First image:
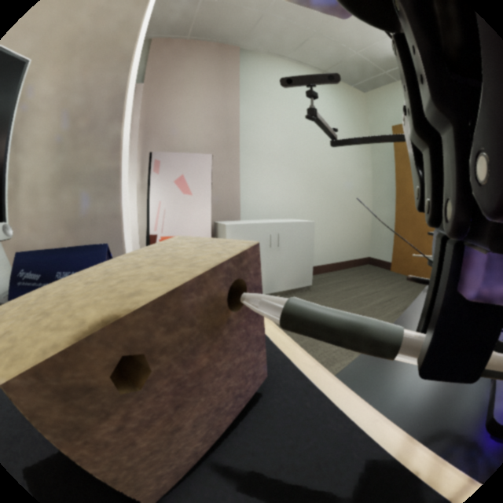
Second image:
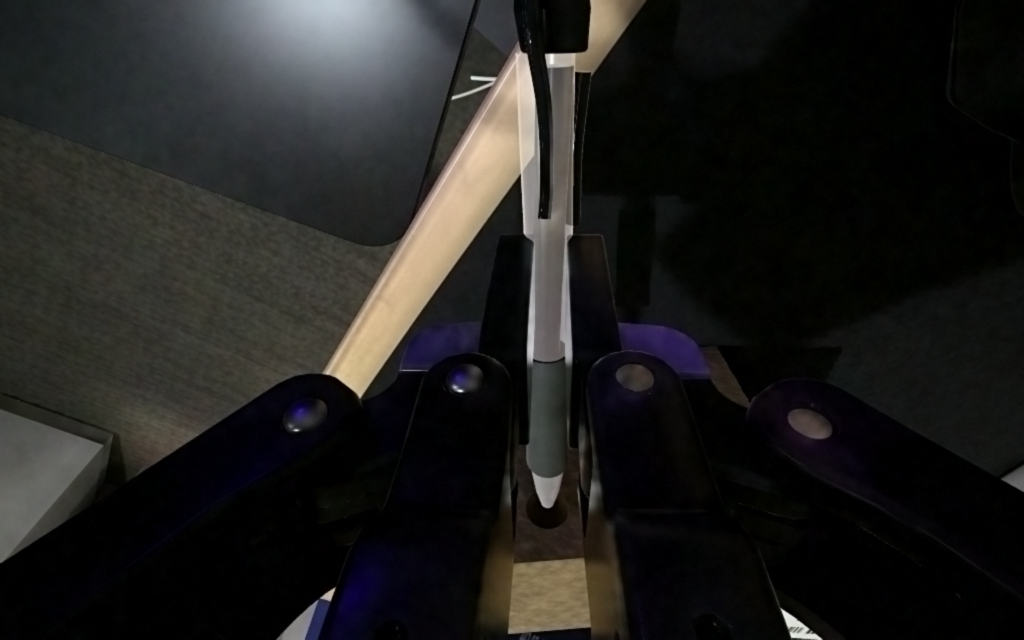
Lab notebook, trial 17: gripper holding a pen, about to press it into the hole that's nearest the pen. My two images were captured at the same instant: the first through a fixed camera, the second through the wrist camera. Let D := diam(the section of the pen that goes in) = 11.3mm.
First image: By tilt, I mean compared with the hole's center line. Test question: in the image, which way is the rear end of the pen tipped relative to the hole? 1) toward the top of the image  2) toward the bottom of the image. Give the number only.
2
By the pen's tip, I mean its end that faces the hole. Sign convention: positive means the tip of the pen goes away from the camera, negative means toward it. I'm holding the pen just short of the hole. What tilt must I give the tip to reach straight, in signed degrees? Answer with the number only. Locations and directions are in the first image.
3
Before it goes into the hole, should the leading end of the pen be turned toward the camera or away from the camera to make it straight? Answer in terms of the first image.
away
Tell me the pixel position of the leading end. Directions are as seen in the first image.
[243, 297]
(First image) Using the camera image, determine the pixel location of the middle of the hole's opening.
[237, 295]
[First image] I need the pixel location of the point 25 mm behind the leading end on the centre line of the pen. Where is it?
[308, 319]
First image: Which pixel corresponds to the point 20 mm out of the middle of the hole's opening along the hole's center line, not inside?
[288, 306]
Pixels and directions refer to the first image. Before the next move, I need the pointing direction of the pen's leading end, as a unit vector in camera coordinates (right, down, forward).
[-0.85, -0.20, 0.48]
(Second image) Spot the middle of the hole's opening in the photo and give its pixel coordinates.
[547, 508]
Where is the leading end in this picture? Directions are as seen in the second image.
[547, 502]
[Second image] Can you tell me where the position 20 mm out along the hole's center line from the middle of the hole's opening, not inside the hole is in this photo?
[547, 468]
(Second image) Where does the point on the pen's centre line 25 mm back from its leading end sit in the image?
[547, 442]
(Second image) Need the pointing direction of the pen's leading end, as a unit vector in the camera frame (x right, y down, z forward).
[0.04, 0.84, 0.54]
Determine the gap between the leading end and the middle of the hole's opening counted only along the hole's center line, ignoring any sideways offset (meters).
0.002
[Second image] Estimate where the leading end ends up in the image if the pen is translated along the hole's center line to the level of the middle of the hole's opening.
[547, 507]
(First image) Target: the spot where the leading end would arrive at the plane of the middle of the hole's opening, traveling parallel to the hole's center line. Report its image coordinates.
[237, 296]
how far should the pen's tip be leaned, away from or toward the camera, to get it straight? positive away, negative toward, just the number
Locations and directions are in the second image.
+7°
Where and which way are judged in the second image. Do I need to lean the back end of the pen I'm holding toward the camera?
Yes.
